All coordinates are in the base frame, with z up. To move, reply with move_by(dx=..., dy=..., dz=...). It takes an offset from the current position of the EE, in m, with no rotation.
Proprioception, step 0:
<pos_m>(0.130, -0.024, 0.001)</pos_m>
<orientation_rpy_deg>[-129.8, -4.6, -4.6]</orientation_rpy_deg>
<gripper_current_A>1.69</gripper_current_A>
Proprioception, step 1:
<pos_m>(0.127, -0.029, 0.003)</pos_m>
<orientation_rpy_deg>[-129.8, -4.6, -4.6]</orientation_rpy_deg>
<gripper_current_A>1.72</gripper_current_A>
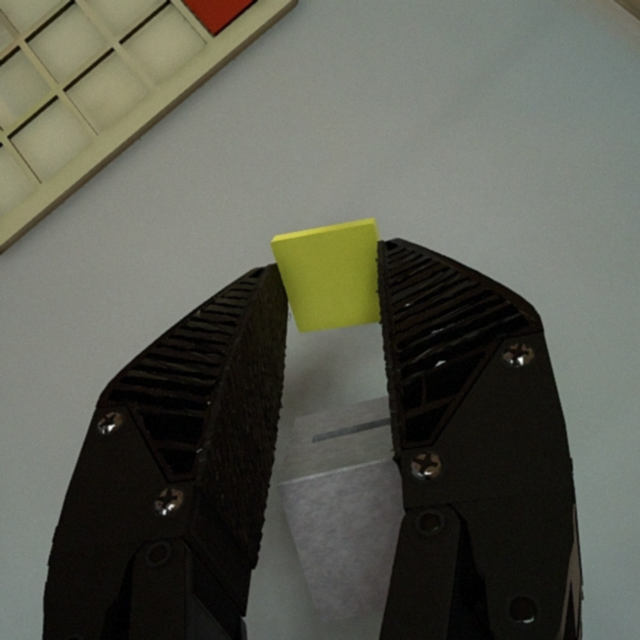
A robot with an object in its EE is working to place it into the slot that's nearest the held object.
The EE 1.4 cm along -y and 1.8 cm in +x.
move_by(dx=0.018, dy=-0.014, dz=0.000)
